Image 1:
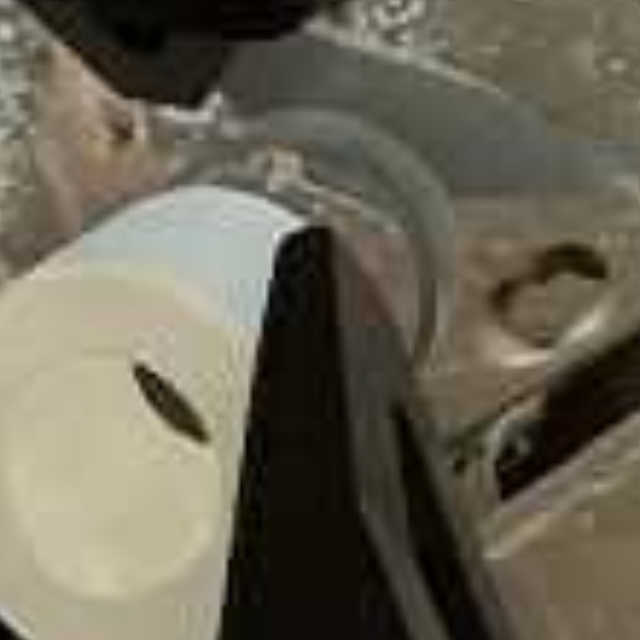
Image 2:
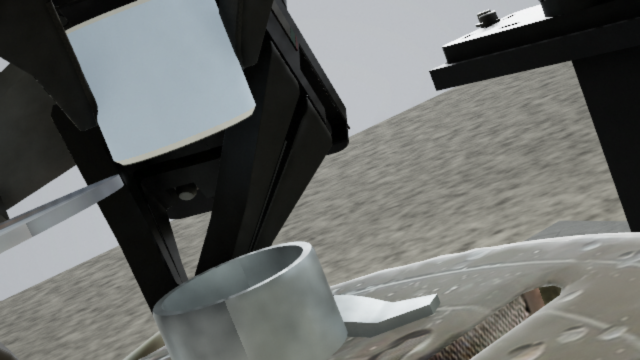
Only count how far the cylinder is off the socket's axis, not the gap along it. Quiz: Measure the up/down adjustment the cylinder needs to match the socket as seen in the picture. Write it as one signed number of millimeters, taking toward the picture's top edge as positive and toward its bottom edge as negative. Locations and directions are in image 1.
-2.9 mm
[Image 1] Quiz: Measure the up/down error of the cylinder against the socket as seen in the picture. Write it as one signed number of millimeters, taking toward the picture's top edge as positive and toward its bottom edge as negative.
+2.9 mm
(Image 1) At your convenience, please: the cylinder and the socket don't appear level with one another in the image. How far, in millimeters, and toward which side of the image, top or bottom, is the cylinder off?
Toward the top, 2.9 mm
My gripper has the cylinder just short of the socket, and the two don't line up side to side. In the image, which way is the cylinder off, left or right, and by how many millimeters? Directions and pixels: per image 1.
Right, 1.9 mm
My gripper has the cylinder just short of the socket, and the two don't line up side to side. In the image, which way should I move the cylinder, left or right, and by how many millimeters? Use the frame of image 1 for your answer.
Left, 1.9 mm
